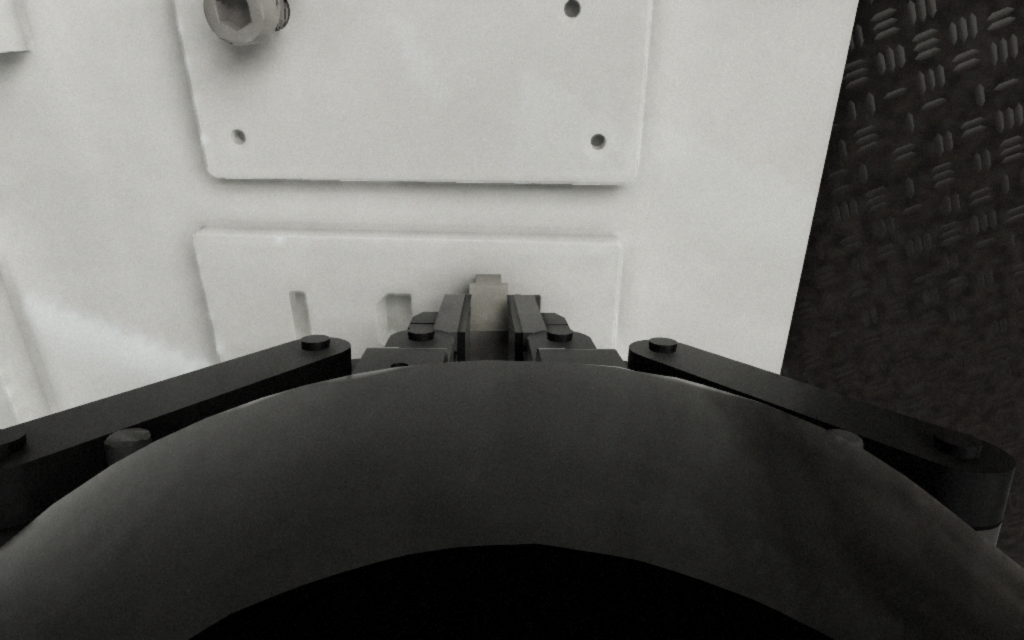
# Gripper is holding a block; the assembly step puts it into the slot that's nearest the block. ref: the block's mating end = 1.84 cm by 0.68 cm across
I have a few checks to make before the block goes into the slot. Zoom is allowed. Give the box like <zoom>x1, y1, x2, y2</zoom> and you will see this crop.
<zoom>370, 190, 590, 410</zoom>
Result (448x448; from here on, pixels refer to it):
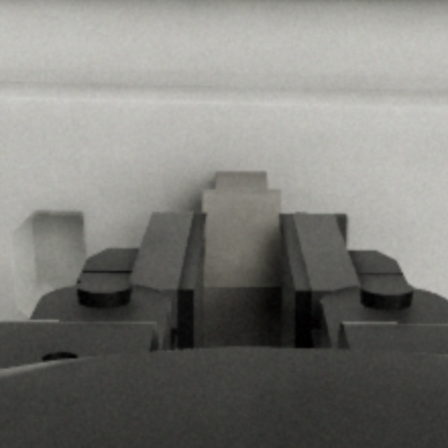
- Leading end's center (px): [241, 235]
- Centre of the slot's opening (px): [318, 278]
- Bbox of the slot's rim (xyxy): [290, 212, 347, 341]
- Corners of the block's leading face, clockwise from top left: [215, 171], [267, 171], [266, 296], [216, 296]
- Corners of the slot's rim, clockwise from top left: [291, 212], [347, 214], [344, 341], [290, 339]
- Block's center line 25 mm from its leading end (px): [242, 321]
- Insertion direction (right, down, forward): [0.06, -0.43, 0.90]
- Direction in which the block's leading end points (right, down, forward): [-0.04, -0.43, 0.90]
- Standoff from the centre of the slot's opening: 1.1 mm
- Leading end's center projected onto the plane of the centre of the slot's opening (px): [242, 231]
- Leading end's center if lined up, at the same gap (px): [318, 282]
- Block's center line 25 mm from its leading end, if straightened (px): [221, 323]
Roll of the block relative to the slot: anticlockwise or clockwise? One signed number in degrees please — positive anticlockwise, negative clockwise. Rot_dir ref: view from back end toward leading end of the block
-1
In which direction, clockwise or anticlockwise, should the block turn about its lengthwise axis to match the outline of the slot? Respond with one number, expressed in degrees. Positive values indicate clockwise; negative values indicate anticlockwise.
-1
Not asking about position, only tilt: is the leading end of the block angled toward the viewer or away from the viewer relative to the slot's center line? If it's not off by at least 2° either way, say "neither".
neither
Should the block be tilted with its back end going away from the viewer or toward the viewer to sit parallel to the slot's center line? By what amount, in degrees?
Away, 1°
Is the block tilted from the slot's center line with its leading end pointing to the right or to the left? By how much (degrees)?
Left, 6°
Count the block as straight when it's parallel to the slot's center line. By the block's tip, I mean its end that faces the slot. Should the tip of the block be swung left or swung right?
It should be swung right.
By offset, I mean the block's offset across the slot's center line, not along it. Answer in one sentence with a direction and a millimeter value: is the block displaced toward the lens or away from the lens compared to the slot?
It is displaced 5.3 mm toward the lens.
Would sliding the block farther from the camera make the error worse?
No
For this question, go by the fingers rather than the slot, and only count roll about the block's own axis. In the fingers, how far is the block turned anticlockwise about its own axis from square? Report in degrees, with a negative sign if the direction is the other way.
1
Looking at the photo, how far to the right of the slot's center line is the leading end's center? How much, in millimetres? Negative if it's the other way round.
-11.3
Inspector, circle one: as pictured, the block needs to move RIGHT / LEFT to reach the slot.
Right
